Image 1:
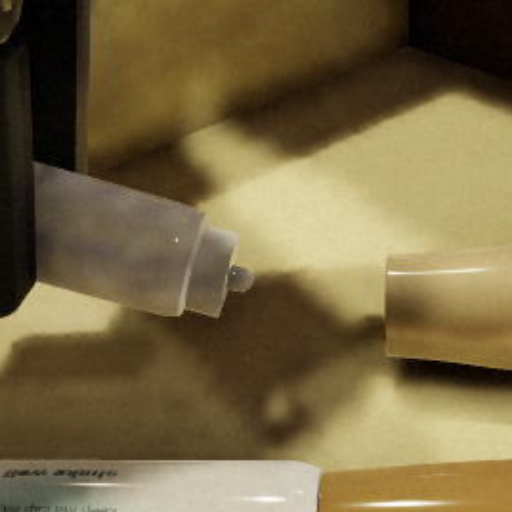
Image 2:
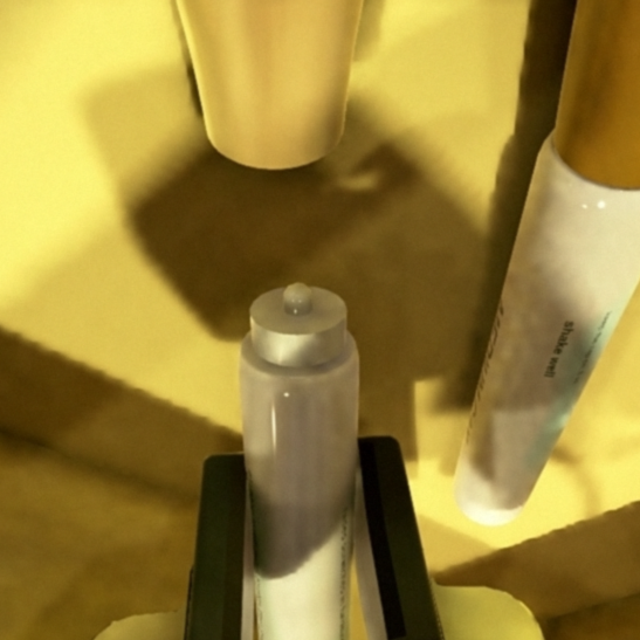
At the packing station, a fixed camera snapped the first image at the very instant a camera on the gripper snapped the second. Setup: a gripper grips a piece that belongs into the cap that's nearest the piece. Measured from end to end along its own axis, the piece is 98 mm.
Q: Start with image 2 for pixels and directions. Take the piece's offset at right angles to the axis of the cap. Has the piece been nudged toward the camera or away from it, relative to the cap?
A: Toward it
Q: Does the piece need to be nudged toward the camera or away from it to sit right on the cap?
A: Away from it
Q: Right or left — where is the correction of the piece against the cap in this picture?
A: Left
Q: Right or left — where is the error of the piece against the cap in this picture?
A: Right
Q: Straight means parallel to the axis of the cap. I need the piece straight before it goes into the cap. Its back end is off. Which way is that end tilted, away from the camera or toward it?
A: Toward the camera.
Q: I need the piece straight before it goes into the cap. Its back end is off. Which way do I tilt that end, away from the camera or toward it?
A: Away from the camera.
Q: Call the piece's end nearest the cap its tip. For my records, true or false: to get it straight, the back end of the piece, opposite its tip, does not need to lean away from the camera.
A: False
